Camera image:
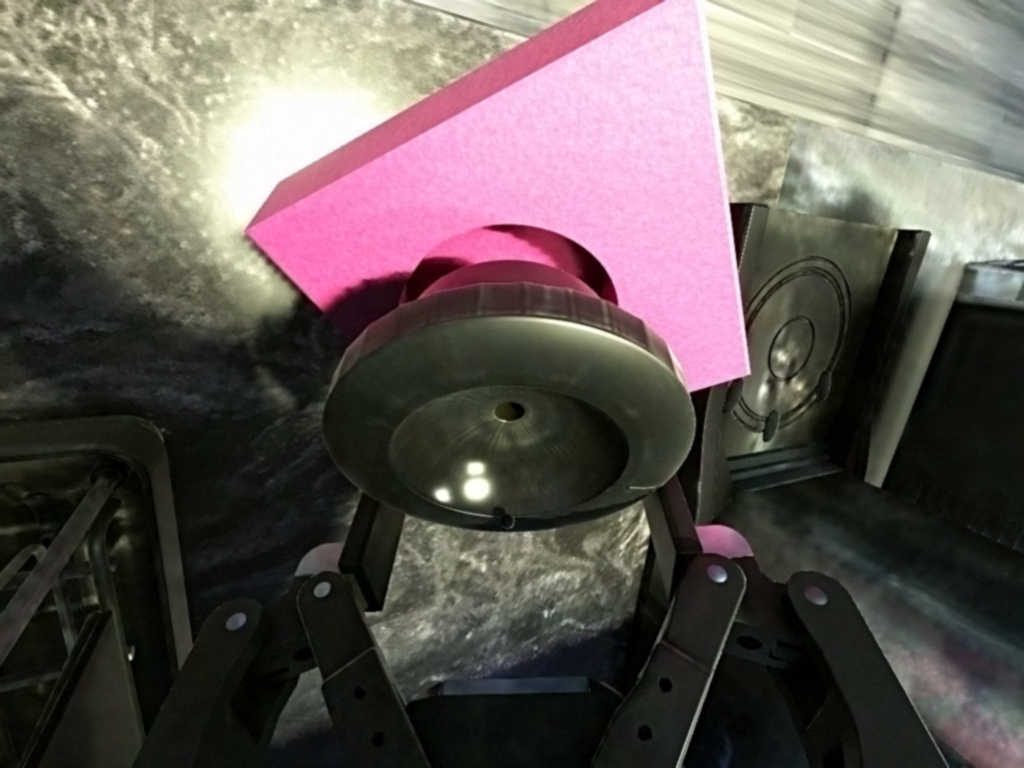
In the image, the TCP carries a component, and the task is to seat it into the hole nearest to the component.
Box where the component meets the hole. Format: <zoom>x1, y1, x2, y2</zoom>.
<zoom>260, 100, 740, 580</zoom>
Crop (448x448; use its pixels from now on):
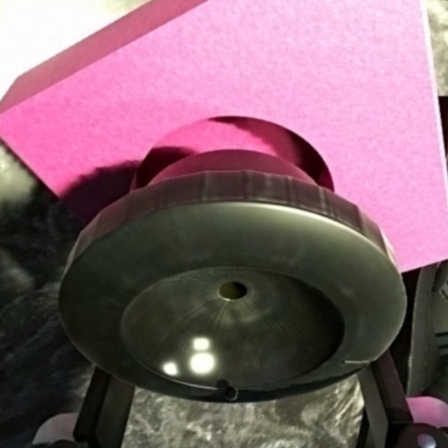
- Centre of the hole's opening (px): [230, 212]
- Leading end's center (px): [232, 231]
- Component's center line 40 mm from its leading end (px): [232, 333]
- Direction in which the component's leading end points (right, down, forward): [-0.01, -0.75, 0.67]
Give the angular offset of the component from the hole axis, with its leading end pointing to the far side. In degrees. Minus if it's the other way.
-1
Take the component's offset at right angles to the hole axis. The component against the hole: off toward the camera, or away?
toward the camera
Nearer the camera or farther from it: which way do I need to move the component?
Farther from it.
